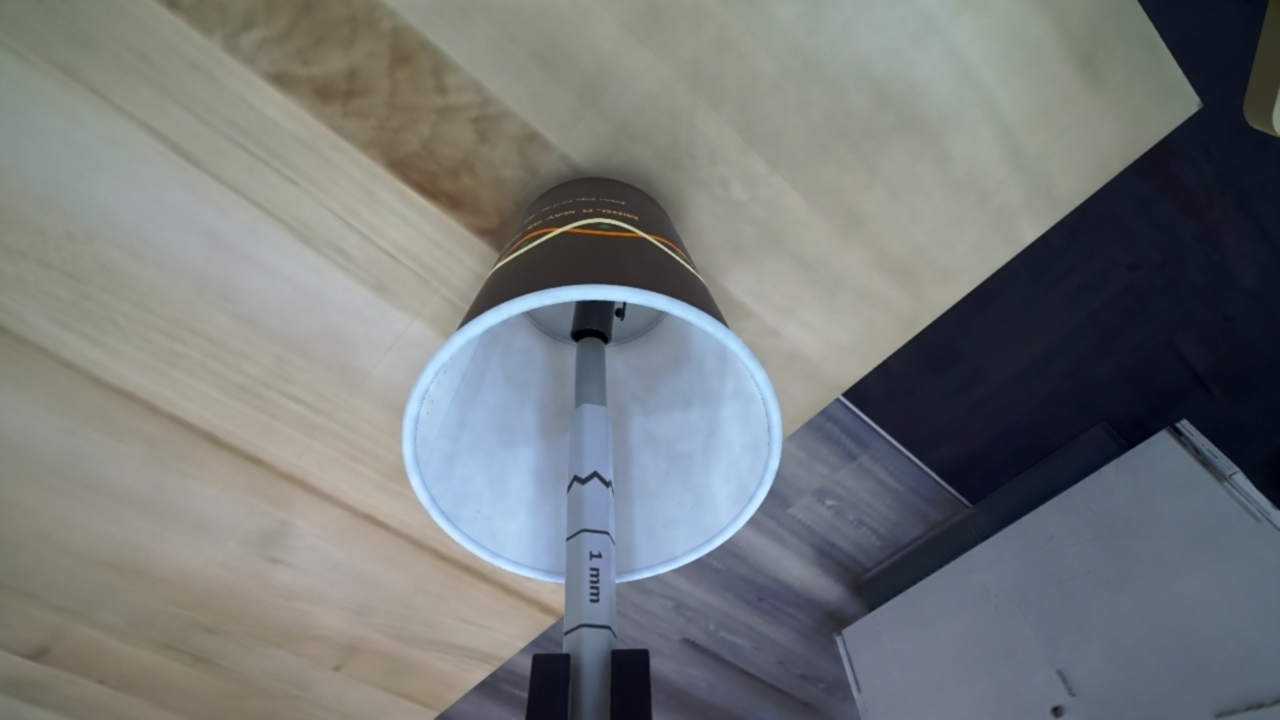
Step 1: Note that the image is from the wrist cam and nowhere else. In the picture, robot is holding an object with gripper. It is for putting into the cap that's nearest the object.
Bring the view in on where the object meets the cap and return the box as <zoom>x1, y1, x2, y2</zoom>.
<zoom>520, 330, 670, 480</zoom>
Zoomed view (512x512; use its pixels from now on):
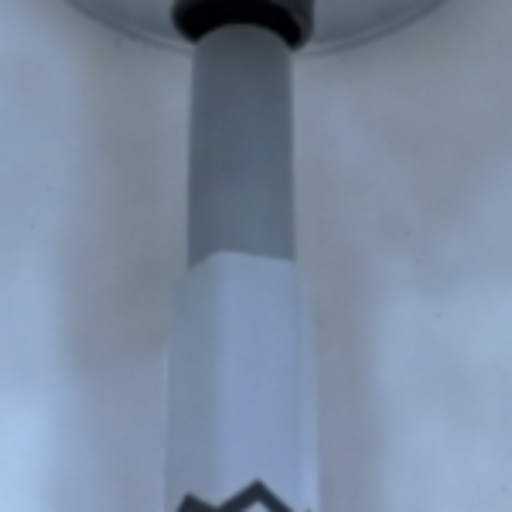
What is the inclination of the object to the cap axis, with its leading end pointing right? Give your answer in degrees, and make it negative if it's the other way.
-5
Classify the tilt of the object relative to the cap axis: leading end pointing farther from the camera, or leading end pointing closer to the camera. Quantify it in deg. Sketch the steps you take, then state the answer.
If it were straight, the object would be seen about 64° from end-on
It's seen about 43° from end-on
Its tail end leans 64 - 43 = 21° closer to the camera, so its leading end points farther from the camera
Answer: 21 degrees farther
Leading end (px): [241, 62]
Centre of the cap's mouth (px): [241, 27]
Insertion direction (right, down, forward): [0.08, -0.90, 0.43]
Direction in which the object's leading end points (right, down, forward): [-0.05, -0.70, 0.71]
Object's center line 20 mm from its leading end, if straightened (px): [214, 280]
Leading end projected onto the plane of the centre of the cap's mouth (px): [245, 30]
